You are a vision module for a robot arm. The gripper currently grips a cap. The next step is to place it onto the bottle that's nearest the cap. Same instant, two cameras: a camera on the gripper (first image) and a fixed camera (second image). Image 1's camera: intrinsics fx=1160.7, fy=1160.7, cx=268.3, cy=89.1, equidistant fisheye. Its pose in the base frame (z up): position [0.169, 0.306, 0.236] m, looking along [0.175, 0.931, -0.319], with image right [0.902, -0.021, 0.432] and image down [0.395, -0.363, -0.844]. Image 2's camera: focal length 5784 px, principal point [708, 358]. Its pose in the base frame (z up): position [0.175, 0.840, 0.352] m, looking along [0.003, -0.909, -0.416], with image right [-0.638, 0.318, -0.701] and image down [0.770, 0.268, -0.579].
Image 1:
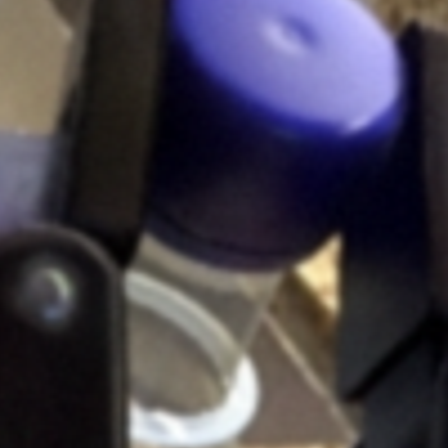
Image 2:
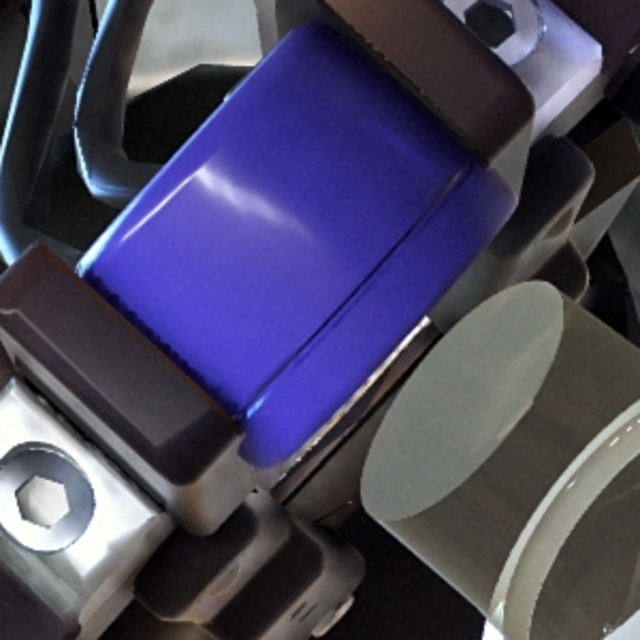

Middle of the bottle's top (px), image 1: [196, 229]
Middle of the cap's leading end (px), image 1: [219, 174]
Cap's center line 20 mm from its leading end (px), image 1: [285, 47]
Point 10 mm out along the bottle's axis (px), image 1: [232, 158]
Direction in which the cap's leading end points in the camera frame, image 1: [-0.37, 0.70, 0.61]
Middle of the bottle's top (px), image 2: [461, 399]
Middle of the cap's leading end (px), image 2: [394, 336]
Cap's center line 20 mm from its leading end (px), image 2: [202, 161]
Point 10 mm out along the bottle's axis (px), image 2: [367, 324]
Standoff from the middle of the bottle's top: 8 mm
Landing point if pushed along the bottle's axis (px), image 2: [465, 393]
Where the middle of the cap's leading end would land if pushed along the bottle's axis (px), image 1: [191, 227]

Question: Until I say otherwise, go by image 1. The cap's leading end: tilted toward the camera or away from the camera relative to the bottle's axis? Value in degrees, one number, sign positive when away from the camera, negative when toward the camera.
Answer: 19

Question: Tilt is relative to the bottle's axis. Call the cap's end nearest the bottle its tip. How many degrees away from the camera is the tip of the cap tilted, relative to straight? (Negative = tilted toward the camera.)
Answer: 19°

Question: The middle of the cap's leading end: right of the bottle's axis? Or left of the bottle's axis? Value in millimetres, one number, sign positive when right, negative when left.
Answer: -1

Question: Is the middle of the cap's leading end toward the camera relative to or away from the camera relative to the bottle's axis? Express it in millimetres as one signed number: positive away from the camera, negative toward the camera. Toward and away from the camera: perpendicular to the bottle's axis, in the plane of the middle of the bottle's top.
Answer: 0

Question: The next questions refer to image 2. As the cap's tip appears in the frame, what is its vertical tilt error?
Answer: Tip tilted down

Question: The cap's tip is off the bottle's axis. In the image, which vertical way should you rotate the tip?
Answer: Up
